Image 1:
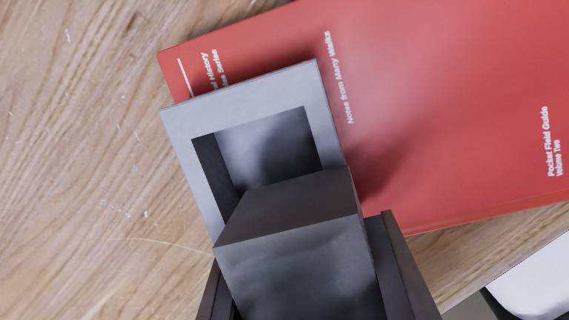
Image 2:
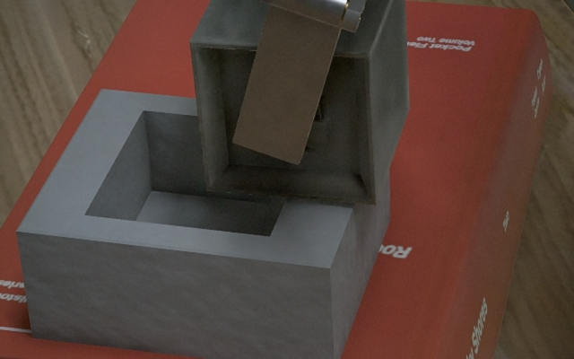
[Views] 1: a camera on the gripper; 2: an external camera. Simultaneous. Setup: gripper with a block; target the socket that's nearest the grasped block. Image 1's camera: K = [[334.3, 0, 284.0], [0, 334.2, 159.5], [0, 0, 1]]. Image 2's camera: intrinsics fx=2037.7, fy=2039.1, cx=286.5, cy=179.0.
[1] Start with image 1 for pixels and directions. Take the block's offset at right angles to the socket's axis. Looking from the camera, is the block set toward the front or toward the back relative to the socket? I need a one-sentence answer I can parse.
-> It is set toward the back.
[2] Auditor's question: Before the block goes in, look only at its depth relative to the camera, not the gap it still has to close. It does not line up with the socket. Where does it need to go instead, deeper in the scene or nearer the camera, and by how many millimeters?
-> Nearer the camera, 19.5 mm
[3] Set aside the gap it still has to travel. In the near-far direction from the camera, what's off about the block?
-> It's too far from the camera.
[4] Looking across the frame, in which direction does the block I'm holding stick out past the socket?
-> To the right.
